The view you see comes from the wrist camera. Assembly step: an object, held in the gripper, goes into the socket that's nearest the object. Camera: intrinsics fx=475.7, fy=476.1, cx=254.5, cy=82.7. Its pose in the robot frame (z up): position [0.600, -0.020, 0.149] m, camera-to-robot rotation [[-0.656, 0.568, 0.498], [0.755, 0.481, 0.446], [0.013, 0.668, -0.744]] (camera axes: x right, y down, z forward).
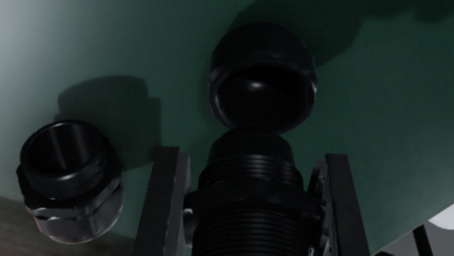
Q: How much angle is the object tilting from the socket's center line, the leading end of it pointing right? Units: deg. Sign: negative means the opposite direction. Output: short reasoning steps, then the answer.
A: Leading end at (251, 142)
30 mm back along its center line: (250, 229)
If it were straight, that would be at (252, 223)
The difference has a component of 1.9 px left
At about 3.49 px/mm, that's 1.9 / 3.49 = 0.5 mm
Its rear end leans asin(0.5 / 30) = 1° that way, so its leading end points right
Final answer: 1
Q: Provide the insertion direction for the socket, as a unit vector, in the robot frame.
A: [0.00, 0.00, -1.00]
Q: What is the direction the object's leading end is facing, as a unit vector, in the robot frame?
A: [-0.10, -0.06, -0.99]
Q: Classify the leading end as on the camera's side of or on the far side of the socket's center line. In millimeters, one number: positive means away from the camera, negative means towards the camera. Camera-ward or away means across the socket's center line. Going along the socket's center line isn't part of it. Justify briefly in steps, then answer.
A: Leading end at (251, 142), socket at (262, 101)
Gap along the axis ≈ 17.9 mm
Pushed straight in, it lands at (250, 104)
Its miss has a component of 2.9 px away from the camera
Scale that way ≈ 2.0 px/mm
Offset = 2.9 / 2.0 = 1.4 mm
Final answer: 1.4
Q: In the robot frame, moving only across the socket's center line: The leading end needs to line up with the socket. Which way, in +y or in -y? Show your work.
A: Move right ≈ 4.1 mm, along [-0.67, 0.74, 0.00]
Move away from the camera ≈ -1.5 mm, along [0.74, 0.67, 0.00]
y: 4.1 × 0.74 + -1.5 × 0.67 = 2.0 mm
Final answer: +y
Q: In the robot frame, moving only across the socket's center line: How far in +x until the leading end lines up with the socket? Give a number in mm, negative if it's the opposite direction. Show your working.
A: Move right ≈ 4.1 mm, along [-0.67, 0.74, 0.00]
Move away from the camera ≈ -1.5 mm, along [0.74, 0.67, 0.00]
x: 4.1 × -0.67 + -1.5 × 0.74 = -3.9 mm
Final answer: -3.9
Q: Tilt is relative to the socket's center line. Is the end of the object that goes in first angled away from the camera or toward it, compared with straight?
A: toward
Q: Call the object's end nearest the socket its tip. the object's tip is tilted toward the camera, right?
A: yes
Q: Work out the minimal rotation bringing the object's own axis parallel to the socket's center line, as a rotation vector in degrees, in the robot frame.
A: [4, -6, 0]
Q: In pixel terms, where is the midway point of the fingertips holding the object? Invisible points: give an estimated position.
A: (250, 181)
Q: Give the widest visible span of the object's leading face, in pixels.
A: 68
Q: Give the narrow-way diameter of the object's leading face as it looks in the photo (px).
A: 39
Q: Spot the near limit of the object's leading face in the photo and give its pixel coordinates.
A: (250, 122)
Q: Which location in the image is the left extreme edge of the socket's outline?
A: (215, 102)
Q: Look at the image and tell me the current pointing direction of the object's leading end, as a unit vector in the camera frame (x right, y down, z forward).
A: [0.00, -0.75, 0.66]
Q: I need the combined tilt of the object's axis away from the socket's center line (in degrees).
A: 7
